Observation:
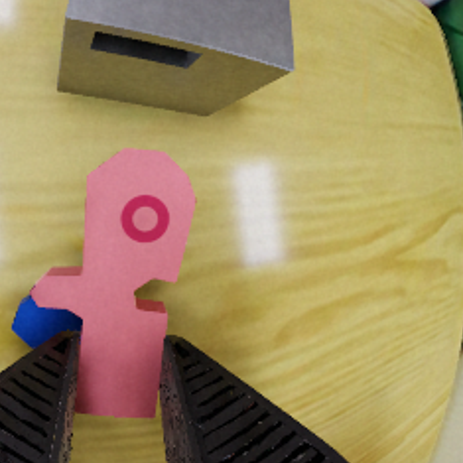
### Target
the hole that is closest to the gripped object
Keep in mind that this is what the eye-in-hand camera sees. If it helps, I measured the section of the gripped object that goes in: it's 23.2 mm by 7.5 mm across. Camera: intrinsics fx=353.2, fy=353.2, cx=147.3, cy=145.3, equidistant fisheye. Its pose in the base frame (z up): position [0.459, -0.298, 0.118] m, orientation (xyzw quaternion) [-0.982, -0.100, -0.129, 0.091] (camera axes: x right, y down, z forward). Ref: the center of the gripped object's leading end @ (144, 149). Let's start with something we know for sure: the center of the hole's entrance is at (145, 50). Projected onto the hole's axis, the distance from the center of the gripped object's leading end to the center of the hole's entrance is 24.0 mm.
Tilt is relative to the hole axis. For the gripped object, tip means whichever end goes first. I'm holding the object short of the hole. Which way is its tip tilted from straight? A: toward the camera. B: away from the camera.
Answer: A
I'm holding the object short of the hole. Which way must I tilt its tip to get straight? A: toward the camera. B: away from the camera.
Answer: B
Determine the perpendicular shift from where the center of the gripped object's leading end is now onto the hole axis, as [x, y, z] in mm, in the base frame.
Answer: [-1.8, -0.2, -1.7]
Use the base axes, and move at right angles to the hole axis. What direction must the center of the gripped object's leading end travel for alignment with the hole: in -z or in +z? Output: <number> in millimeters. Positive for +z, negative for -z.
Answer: -1.7
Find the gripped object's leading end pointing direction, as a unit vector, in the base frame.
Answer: [-0.08, 0.99, 0.11]
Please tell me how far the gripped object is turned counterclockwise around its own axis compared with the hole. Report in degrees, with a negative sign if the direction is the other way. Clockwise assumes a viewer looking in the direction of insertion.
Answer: 10
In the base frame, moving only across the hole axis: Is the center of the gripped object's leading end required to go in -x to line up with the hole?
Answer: yes
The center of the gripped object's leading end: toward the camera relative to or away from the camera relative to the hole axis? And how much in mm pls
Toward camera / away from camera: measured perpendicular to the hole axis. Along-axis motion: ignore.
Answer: toward, 1.3 mm
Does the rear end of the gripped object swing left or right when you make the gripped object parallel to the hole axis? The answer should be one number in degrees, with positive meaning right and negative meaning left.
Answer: 1
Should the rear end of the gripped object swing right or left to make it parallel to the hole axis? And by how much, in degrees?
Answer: right, 1°
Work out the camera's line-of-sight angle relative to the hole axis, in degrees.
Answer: 64°
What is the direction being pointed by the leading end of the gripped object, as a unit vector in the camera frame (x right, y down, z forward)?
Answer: [0.12, -0.99, 0.08]
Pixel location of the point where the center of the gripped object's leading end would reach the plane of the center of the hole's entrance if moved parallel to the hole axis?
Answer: (154, 49)
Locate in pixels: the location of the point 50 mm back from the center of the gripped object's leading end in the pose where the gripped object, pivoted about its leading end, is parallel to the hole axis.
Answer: (123, 370)
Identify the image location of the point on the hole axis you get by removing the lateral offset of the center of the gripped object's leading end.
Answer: (134, 149)
